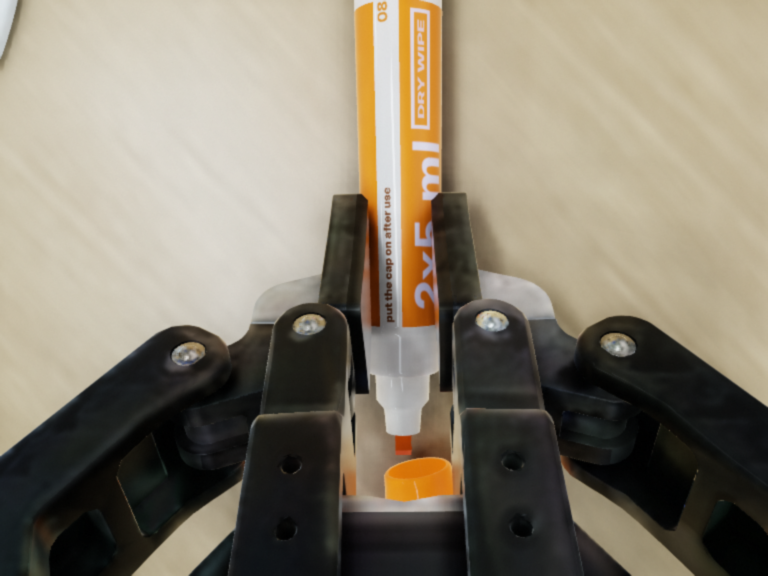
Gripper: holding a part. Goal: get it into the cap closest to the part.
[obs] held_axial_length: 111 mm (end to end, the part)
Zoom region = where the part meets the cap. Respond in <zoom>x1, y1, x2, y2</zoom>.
<zoom>290, 320, 490, 520</zoom>
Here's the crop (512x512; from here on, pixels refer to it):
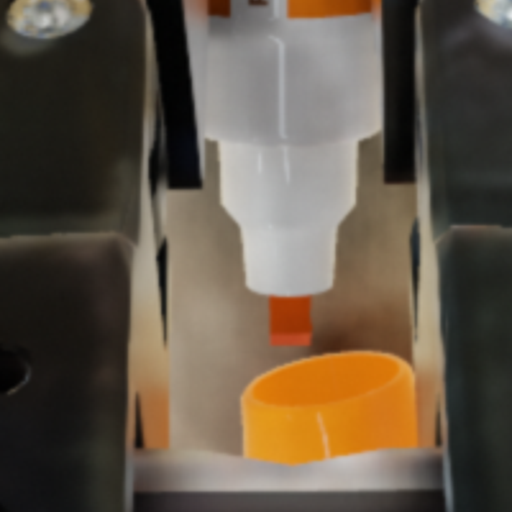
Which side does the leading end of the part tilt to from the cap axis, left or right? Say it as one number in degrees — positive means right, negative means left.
-9
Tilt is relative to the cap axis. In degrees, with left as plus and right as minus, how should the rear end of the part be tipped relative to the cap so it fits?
+9°
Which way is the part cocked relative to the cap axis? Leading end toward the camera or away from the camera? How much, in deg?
away, 1 degree
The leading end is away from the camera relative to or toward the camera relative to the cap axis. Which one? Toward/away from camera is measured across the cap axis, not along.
toward
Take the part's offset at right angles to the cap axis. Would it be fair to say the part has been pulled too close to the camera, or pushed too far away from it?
pulled
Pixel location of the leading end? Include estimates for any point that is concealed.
(290, 351)
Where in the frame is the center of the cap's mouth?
(325, 379)
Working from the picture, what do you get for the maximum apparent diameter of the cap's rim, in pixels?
148 px
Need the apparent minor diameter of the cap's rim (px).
46 px
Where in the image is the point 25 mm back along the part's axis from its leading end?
(286, 58)
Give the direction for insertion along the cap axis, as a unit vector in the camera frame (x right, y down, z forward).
[0.17, 0.98, 0.06]
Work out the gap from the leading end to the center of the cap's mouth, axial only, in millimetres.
4 mm
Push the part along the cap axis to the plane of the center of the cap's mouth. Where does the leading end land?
(298, 396)
